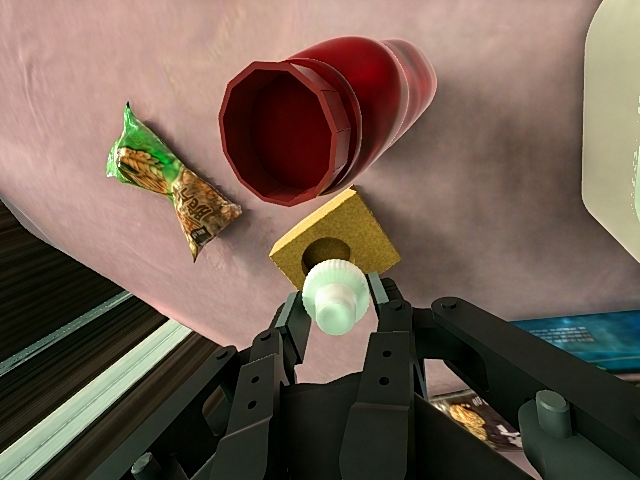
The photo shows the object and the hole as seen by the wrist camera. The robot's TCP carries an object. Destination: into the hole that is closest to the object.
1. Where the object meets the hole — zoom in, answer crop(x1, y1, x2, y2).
crop(270, 200, 430, 360)
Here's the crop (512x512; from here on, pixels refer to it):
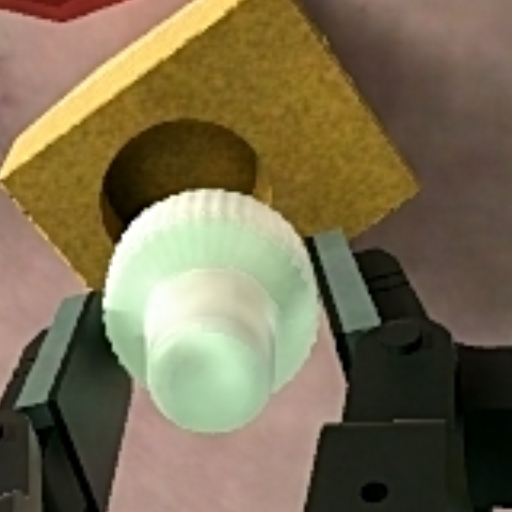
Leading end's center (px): x=210, y=283
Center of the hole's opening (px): x=185, y=202
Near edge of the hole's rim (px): x=167, y=121
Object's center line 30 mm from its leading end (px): x=209, y=369
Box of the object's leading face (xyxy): [110, 187, 313, 372]
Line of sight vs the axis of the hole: 21°
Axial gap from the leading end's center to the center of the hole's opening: 37 mm
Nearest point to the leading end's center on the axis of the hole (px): x=200, y=269
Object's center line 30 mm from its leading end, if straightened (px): x=231, y=370
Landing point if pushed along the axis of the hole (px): x=194, y=213

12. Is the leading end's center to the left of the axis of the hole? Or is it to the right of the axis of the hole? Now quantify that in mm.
Right, 1 mm

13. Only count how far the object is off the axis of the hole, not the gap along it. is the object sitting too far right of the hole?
yes

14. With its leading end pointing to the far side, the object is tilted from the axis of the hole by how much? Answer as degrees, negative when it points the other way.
2

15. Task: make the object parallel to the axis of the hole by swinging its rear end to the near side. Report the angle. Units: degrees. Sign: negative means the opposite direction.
-2

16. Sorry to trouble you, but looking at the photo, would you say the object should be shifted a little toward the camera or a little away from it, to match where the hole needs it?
toward

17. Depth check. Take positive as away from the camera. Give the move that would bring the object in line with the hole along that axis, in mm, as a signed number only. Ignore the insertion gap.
-3
